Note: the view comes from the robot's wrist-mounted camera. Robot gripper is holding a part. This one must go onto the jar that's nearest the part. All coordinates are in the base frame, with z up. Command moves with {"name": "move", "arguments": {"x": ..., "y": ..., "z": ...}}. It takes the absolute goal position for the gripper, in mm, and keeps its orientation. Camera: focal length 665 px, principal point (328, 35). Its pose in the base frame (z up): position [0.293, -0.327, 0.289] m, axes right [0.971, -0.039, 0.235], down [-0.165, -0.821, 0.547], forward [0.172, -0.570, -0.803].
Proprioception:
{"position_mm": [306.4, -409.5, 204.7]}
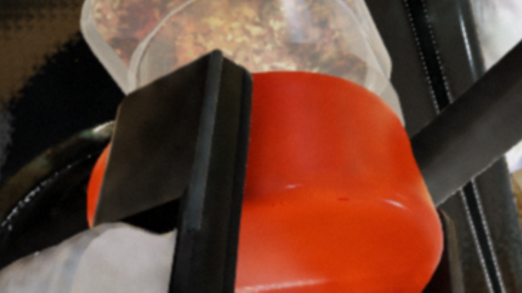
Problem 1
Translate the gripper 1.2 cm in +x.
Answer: {"name": "move", "arguments": {"x": 318.4, "y": -409.5, "z": 204.7}}
